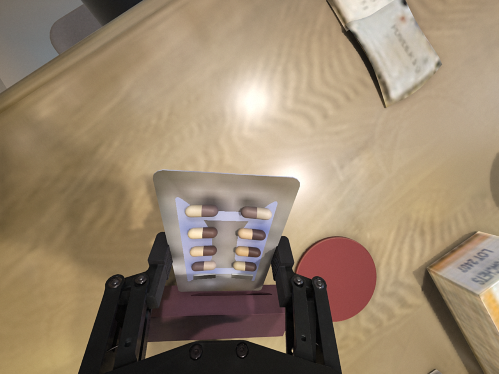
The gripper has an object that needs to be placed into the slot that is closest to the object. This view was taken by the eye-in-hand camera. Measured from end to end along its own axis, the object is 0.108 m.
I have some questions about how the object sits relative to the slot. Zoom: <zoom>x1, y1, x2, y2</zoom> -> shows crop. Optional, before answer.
<zoom>70, 120, 300, 350</zoom>
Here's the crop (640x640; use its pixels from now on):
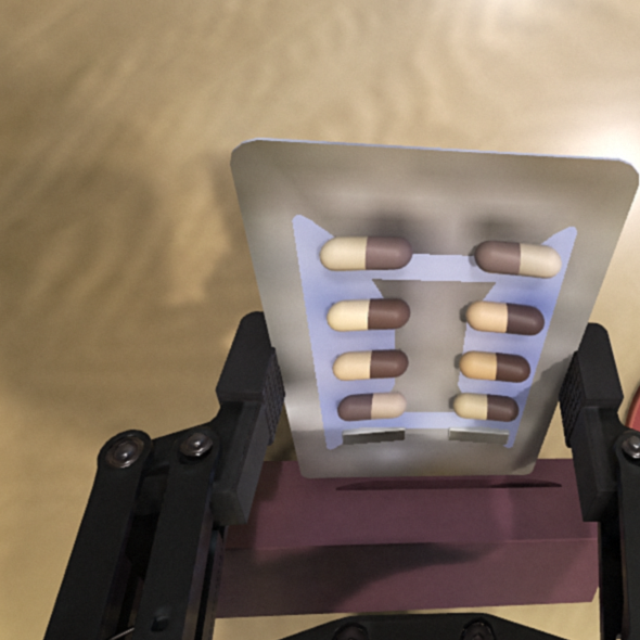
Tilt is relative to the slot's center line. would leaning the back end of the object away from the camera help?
yes
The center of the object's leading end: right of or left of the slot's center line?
left
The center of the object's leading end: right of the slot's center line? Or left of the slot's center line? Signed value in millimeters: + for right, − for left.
-8.6
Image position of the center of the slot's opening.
(451, 484)
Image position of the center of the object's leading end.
(419, 476)
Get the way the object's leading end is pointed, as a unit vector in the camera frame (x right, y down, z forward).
[-0.12, 0.75, 0.65]
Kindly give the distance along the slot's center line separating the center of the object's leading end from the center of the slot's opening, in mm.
3.1
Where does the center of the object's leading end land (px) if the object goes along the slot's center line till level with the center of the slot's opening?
(418, 483)
